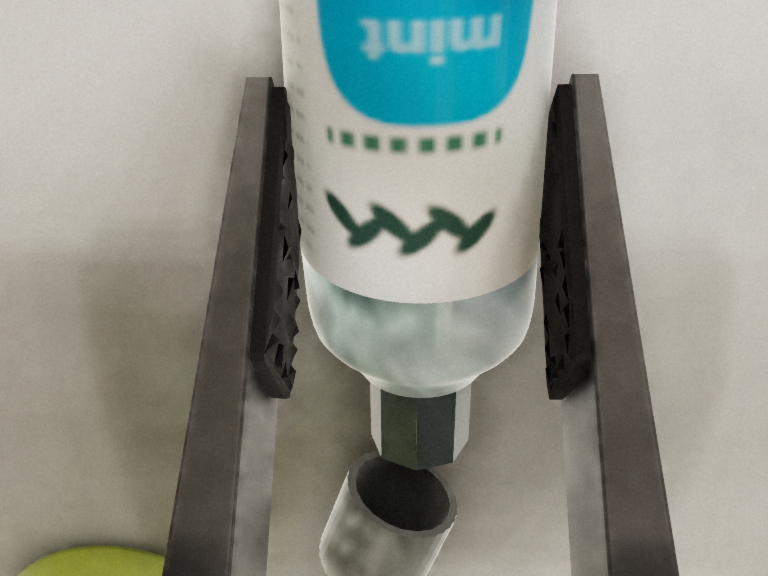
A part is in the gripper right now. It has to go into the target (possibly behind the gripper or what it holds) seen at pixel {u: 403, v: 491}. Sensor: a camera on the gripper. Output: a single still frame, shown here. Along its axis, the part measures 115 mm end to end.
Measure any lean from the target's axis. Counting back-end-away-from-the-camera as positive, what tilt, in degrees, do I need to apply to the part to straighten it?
6 degrees

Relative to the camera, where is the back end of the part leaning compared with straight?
Toward the camera

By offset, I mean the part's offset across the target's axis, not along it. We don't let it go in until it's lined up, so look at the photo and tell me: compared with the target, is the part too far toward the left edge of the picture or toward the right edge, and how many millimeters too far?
Toward the left edge, 2 mm

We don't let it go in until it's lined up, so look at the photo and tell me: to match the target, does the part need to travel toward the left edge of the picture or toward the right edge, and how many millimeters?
Toward the right edge, 2 mm

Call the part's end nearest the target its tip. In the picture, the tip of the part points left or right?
right
